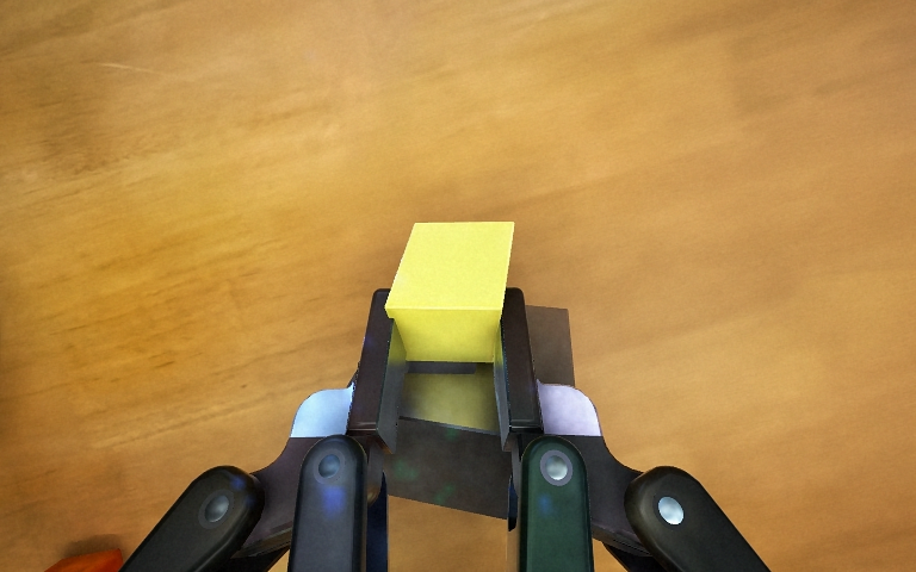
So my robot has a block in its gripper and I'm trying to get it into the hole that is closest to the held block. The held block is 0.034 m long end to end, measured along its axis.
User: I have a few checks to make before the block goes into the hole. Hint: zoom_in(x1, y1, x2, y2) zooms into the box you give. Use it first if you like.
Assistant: zoom_in(370, 210, 590, 430)
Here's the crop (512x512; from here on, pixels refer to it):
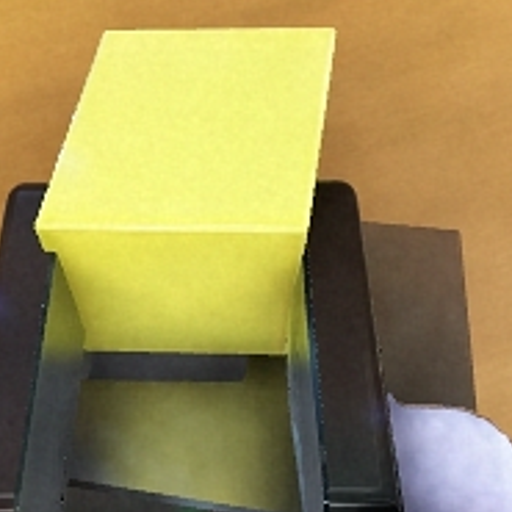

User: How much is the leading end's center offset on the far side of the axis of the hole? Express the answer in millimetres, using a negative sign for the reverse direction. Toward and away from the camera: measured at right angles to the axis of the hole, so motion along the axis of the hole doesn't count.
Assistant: +0.2

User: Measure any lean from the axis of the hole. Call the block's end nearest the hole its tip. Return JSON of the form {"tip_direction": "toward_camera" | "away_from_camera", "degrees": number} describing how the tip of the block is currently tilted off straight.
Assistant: {"tip_direction": "away_from_camera", "degrees": 23.4}

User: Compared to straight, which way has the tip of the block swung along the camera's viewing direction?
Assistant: Away from the camera
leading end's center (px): (204, 262)
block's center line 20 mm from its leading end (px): (200, 187)
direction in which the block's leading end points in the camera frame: [0.03, 0.56, 0.83]
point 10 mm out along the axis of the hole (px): (155, 252)
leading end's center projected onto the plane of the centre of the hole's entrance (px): (205, 301)
